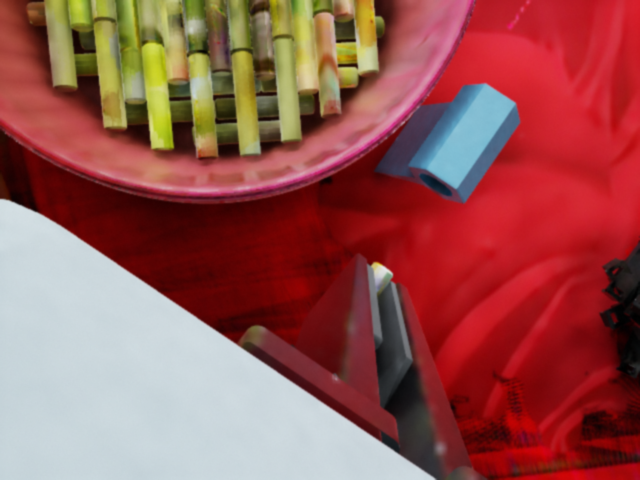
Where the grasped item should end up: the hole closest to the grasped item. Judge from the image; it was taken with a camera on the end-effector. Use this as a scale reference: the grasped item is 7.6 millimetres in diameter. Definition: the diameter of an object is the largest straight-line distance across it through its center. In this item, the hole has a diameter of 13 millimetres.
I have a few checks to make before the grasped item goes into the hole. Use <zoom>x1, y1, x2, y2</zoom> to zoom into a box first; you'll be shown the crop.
<zoom>340, 140, 510, 310</zoom>
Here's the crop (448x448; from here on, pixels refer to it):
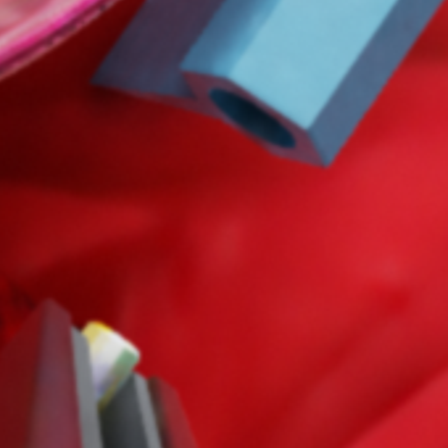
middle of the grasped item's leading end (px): [117, 336]
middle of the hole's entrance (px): [251, 118]
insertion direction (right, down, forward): [0.57, -0.82, 0.04]
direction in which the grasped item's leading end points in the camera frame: [0.58, -0.81, 0.02]
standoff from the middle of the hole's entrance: 32.2 mm
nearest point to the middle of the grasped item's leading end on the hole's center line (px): [105, 329]
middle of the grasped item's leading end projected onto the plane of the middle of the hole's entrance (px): [266, 121]

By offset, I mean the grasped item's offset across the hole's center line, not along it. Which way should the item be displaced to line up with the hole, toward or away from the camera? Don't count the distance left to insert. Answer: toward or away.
away

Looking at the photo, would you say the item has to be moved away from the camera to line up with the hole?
Yes

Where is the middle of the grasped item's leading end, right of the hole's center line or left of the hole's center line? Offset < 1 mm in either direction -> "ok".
right
